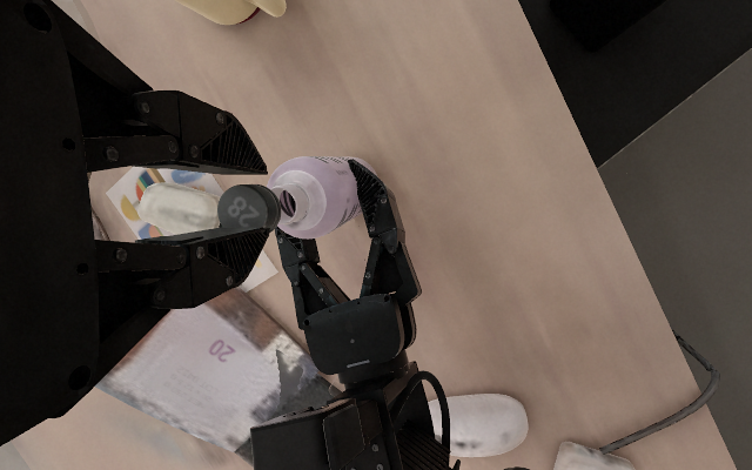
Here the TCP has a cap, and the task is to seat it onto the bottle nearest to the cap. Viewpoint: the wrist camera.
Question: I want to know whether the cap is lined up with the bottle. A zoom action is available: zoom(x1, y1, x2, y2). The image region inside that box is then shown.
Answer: zoom(210, 120, 330, 240)
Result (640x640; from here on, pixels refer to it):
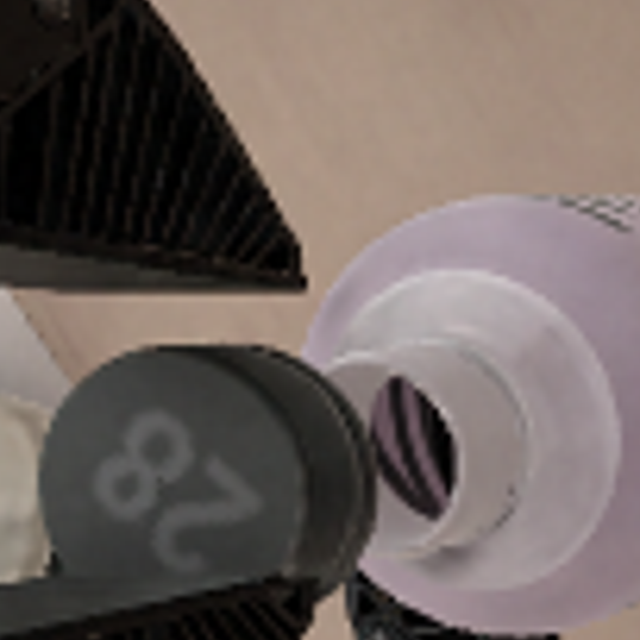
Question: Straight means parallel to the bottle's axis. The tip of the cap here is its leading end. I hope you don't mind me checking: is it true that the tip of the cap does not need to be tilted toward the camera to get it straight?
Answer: No
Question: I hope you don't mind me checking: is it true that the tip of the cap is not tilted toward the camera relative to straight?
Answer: Yes
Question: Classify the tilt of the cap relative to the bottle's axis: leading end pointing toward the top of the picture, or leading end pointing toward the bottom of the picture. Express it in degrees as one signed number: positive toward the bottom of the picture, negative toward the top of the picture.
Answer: 4
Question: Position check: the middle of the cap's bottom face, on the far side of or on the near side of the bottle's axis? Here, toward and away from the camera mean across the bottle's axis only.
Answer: far side
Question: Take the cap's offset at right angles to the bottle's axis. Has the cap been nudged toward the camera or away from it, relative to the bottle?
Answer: Away from it
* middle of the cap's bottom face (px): [248, 484]
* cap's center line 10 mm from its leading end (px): [203, 488]
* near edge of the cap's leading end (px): [376, 450]
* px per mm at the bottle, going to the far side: 7.5
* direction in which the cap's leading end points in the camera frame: [0.12, -0.12, 0.99]
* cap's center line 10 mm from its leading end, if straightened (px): [196, 498]
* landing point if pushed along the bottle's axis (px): [340, 459]
